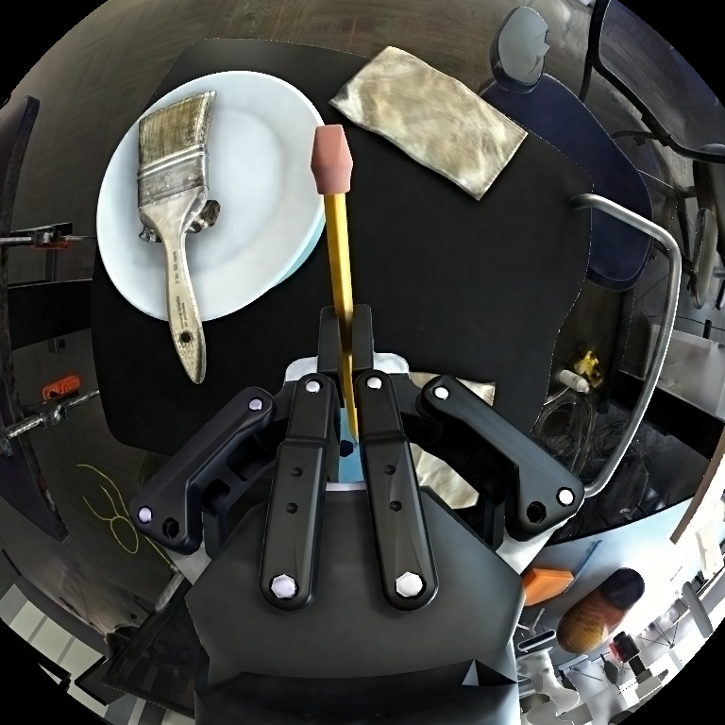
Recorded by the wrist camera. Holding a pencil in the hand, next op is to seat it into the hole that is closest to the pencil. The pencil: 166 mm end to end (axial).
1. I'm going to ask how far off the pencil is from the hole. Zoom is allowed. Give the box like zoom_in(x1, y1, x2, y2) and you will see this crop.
zoom_in(310, 400, 410, 500)
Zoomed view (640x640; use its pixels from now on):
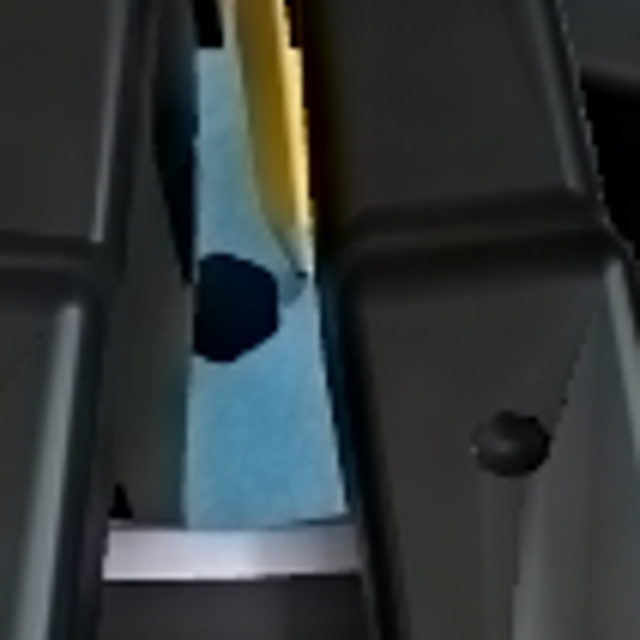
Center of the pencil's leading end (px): (304, 278)
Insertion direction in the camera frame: [0.05, 0.66, 0.75]
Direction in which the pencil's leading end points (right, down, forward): [0.04, 0.75, 0.66]
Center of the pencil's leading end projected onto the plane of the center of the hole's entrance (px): (305, 280)
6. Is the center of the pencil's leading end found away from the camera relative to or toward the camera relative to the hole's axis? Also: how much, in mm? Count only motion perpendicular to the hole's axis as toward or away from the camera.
Away, 1.2 mm
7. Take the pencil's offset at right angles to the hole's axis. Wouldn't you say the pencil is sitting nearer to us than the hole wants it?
No
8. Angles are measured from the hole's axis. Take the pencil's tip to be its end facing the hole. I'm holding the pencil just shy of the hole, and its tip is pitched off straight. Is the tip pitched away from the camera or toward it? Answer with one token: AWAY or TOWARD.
TOWARD
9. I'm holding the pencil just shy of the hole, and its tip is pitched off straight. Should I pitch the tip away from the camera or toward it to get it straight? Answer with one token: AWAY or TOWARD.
AWAY
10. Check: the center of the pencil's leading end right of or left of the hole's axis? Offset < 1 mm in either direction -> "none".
Right
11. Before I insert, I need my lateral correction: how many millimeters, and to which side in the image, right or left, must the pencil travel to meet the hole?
8.5 mm, left
